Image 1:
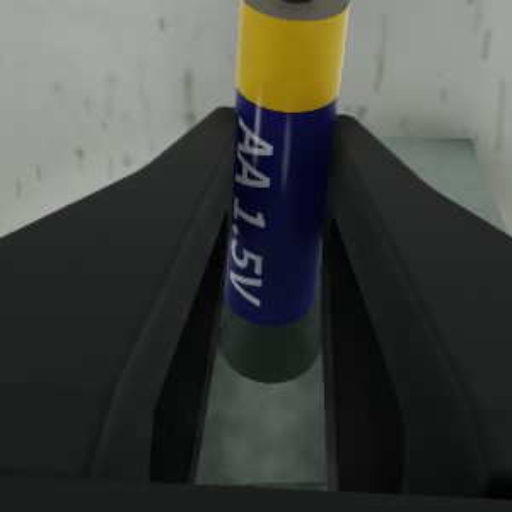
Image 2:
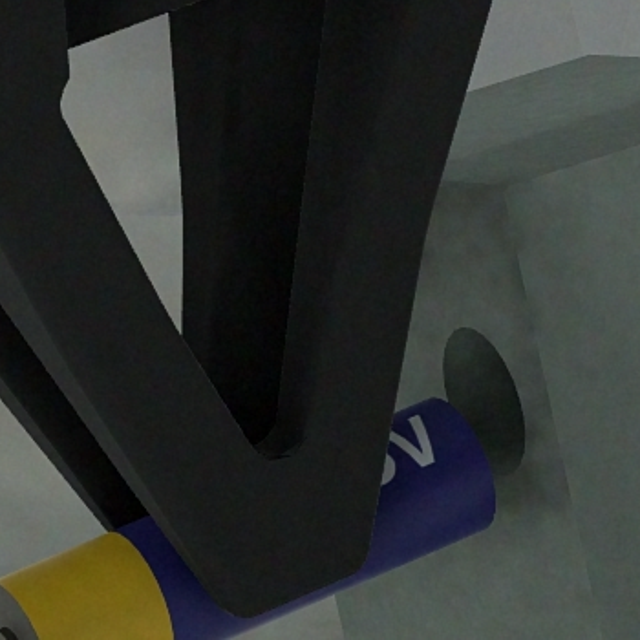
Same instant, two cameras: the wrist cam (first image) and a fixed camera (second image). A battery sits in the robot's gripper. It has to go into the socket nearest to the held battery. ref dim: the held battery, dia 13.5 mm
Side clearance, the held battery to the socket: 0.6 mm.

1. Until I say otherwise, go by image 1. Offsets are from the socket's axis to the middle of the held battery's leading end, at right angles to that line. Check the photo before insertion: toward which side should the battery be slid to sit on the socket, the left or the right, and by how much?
The right, 1 mm
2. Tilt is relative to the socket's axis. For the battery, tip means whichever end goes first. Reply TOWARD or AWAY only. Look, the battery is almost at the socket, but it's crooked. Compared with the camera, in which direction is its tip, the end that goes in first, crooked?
TOWARD
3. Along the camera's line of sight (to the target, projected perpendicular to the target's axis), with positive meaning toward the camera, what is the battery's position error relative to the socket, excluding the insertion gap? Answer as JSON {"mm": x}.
{"mm": -5}
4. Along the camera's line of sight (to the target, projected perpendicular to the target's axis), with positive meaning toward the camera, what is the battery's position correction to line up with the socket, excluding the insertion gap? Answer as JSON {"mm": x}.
{"mm": 5}
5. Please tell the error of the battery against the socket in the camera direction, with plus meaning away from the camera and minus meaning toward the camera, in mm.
+5 mm
